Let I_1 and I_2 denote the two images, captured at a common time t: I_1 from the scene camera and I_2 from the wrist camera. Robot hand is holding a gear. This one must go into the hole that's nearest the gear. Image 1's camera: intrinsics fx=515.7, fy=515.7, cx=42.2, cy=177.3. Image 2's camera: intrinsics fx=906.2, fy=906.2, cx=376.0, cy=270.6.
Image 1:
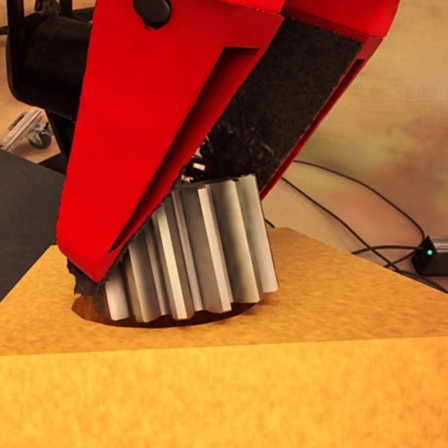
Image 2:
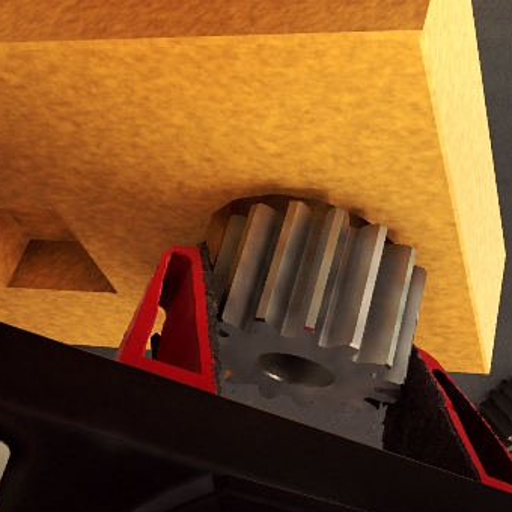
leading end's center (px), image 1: (183, 295)
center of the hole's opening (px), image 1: (160, 299)
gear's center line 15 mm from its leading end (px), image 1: (170, 232)
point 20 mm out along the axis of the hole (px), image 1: (152, 220)
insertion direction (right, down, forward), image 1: [0.10, 0.99, 0.02]
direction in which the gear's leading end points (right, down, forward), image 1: [0.20, 0.98, -0.04]
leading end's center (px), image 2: (324, 258)
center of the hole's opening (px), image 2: (305, 262)
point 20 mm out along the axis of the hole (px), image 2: (282, 343)
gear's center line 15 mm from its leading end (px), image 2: (307, 323)
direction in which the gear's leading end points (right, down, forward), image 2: [0.20, -0.86, 0.46]
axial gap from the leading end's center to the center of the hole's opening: 2.4 mm
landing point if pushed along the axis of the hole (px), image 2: (327, 249)
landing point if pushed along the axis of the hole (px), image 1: (184, 304)

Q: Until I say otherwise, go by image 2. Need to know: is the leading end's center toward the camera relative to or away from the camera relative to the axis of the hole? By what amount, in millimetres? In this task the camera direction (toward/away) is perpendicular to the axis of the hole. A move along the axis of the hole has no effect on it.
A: 7.3 mm toward

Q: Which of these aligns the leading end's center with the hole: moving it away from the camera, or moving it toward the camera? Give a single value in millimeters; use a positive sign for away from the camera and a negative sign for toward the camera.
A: 7.3

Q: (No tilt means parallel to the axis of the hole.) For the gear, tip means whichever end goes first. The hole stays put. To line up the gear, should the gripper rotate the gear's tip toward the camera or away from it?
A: Rotate the tip 6° away from the camera.

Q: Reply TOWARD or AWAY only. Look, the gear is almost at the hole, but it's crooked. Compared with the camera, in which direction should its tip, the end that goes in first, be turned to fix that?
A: AWAY

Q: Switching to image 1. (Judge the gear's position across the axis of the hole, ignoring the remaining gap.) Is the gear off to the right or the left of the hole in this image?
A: The right

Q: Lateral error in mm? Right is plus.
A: 5.6 mm

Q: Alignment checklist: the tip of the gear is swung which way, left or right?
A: right

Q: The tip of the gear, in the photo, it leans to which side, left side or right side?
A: right

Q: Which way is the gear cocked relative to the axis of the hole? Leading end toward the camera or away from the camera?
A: toward

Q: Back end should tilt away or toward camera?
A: toward
